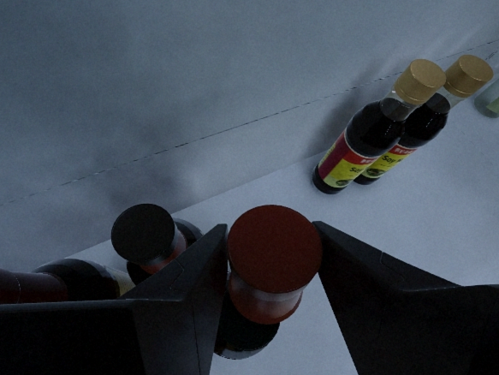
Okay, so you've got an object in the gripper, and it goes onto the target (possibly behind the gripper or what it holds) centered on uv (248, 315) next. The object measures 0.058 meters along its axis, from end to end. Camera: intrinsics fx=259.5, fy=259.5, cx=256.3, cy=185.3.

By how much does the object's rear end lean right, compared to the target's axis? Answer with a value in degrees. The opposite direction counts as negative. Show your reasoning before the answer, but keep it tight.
Leading end at [265, 284]
50 mm back along its center line: [274, 252]
If it were straight, that would be at [290, 273]
The difference has a component of 14.2 px left
At about 2.74 px/mm, that's 14.2 / 2.74 = 5.2 mm
Its rear end leans asin(5.2 / 50) = 6° that way, so its leading end points right
=> -6
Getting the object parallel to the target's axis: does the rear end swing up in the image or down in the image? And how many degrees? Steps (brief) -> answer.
Leading end at [265, 284]
50 mm back along its center line: [274, 252]
If it were straight, that would be at [290, 273]
The difference has a component of 21.2 px up in the image
At about 2.9 px/mm, that's 21.2 / 2.9 = 7.3 mm
Its rear end leans asin(7.3 / 50) = 8° that way, so its leading end points down in the image
=> Down, 8°
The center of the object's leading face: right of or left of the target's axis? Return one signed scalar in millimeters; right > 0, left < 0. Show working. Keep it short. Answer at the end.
Leading end at [265, 284], target at [248, 315]
Gap along the axis ≈ 5.4 mm
Pushed straight on, it lands at [264, 285]
Its miss has a component of 15.2 px right
Scale that way ≈ 1.87 px/mm
Offset = 15.2 / 1.87 = 8.1 mm
=> 8.1
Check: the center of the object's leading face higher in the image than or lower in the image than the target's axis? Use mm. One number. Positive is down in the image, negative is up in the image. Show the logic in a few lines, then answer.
Leading end at [265, 284], target at [248, 315]
Gap along the axis ≈ 5.4 mm
Pushed straight on, it lands at [264, 285]
Its miss has a component of 30.4 px up in the image
Scale that way ≈ 2.07 px/mm
Offset = 30.4 / 2.07 = 14.7 mm
=> -14.7
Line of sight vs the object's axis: 13°
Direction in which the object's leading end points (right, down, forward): [-0.04, 0.55, 0.84]
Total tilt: 10°
